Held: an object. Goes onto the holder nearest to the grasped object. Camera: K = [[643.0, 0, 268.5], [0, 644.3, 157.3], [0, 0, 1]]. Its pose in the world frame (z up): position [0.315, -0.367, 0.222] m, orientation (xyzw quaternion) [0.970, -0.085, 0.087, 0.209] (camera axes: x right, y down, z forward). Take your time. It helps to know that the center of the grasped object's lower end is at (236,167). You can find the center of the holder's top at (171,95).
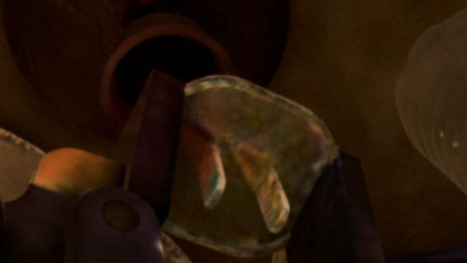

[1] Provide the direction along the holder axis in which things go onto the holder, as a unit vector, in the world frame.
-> [0.00, 0.00, -1.00]

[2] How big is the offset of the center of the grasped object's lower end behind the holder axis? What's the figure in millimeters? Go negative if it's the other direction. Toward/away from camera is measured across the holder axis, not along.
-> 13.0

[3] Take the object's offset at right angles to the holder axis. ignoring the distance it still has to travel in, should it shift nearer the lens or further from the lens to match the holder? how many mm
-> nearer the lens, 13.0 mm

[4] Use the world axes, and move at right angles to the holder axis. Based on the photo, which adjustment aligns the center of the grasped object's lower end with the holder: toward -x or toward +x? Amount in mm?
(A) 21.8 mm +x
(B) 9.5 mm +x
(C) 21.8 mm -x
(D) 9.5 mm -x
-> D

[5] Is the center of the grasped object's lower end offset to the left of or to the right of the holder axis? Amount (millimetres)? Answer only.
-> 8.1 mm right

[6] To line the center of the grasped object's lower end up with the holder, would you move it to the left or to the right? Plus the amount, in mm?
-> 8.1 mm left

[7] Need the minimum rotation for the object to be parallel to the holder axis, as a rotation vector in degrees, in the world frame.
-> [1, 2, 0]

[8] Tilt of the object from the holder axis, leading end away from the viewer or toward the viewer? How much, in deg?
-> 1° away

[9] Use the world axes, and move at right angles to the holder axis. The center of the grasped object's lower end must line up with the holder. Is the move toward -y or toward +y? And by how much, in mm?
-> 12.0 mm +y

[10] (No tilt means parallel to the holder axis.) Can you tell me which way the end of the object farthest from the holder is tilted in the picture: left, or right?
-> Left

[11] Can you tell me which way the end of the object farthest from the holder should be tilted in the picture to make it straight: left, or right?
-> Right
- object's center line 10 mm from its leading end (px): (242,188)
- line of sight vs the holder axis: 18°
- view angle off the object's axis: 25°
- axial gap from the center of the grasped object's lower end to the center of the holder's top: 16.1 mm
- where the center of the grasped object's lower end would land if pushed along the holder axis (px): (224,138)
